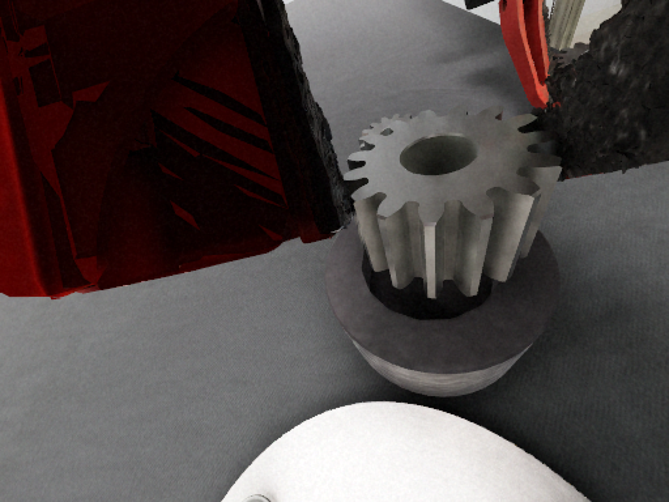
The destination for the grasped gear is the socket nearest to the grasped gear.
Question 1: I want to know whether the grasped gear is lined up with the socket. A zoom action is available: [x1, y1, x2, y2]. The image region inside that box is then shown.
[340, 100, 640, 400]
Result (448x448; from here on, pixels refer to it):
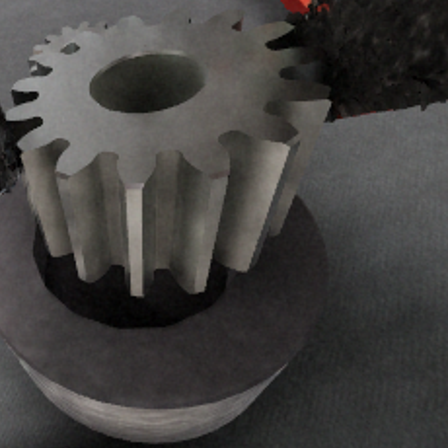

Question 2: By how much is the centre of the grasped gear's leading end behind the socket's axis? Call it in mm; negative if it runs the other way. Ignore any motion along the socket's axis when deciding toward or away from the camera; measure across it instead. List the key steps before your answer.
Lower end at (145, 199), socket at (127, 236)
Gap along the axis ≈ 15.1 mm
Pushed straight in, it lands at (144, 243)
Its miss has a component of 6.4 px toward the viewer
Scale that way ≈ 3.75 px/mm
Offset = 6.4 / 3.75 = 1.7 mm
Answer: -1.7

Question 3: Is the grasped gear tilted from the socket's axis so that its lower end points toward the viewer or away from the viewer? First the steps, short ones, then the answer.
If it were straight, the grasped gear would be seen about 39° from end-on
It's seen about 43° from end-on
Its rear end leans 43 - 39 = 4° away from the viewer, so its lower end points toward the viewer
Answer: toward

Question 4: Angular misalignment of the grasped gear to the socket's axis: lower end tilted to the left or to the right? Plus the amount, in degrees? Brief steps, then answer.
Lower end at (145, 199)
20 mm back along its center line: (145, 109)
If it were straight, that would be at (148, 114)
The difference has a component of 2.2 px to the left
At about 7.16 px/mm, that's 2.2 / 7.16 = 0.3 mm
Its rear end leans asin(0.3 / 20) = 1° that way, so its lower end points to the right
Answer: right, 1°
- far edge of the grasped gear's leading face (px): (144, 128)
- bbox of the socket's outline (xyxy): [33, 166, 239, 328]
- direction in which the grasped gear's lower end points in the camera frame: [0.29, 0.63, 0.72]
